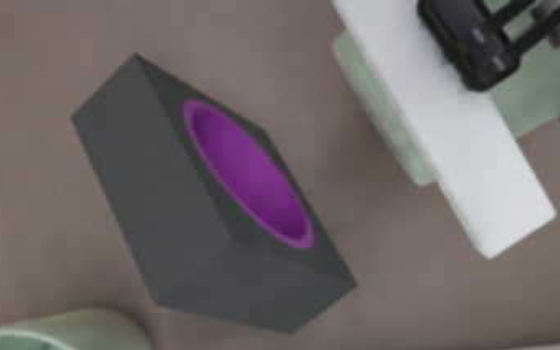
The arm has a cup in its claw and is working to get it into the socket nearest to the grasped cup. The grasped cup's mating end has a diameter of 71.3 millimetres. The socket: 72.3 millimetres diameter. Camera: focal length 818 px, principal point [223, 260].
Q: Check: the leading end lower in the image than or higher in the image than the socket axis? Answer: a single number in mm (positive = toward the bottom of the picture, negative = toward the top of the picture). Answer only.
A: 15
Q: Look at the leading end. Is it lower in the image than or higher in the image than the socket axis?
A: lower
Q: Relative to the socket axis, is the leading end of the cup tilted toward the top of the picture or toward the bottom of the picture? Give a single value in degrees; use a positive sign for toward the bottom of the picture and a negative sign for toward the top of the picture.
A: -8
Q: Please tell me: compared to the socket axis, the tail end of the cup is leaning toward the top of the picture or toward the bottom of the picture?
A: down
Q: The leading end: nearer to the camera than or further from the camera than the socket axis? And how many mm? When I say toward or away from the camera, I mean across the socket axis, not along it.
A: Hard to tell from this view: somewhere between 21 mm nearer and 10 mm nearer. A closer look or another angle would help.
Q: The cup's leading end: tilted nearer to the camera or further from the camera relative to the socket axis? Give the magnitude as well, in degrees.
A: 12° nearer
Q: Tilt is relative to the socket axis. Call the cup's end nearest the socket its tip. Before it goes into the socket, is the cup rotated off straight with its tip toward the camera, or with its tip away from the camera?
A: It's rotated with its tip toward the camera.
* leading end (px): [374, 116]
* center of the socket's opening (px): [250, 172]
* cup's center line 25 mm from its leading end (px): [430, 80]
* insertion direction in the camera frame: [-0.72, 0.59, 0.37]
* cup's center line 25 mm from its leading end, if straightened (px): [425, 73]
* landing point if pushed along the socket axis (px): [266, 205]
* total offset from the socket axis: 20 mm
